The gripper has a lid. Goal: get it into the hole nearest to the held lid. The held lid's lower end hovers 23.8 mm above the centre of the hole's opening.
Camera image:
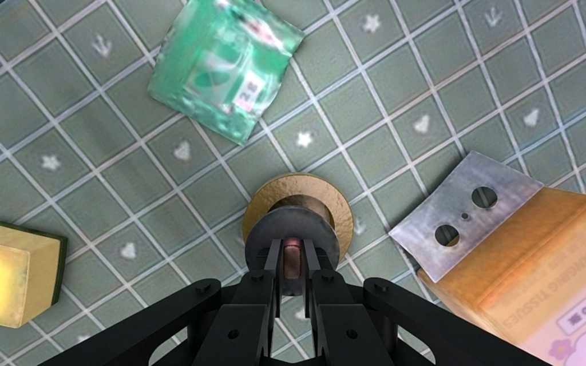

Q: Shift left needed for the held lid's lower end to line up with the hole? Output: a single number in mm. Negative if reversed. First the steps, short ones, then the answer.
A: Leading end at (292, 241), hole at (299, 230)
Gap along the axis ≈ 23.8 mm
Pushed straight in, it lands at (290, 229)
Its miss has a component of 7.9 px left
Scale that way ≈ 1.18 px/mm
Offset = 7.9 / 1.18 = 6.7 mm
Answer: -6.7
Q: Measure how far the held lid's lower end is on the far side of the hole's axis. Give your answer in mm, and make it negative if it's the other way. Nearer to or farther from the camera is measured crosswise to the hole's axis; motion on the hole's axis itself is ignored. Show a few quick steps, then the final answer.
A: Leading end at (292, 241), hole at (299, 230)
Gap along the axis ≈ 23.8 mm
Pushed straight in, it lands at (290, 229)
Its miss has a component of 2.5 px closer to the camera
Scale that way ≈ 1.12 px/mm
Offset = 2.5 / 1.12 = 2.2 mm
Answer: -2.2
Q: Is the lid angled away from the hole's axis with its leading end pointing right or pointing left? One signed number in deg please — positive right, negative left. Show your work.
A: Leading end at (292, 241)
20 mm back along its center line: (292, 256)
If it were straight, that would be at (294, 256)
The difference has a component of 2.0 px left
At about 1.61 px/mm, that's 2.0 / 1.61 = 1.2 mm
Its tail end leans asin(1.2 / 20) = 3° that way, so its leading end points right
Answer: 3
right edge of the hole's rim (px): (334, 223)
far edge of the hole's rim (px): (304, 263)
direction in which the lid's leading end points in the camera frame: [0.00, -0.16, 0.99]
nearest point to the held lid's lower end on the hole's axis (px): (301, 242)
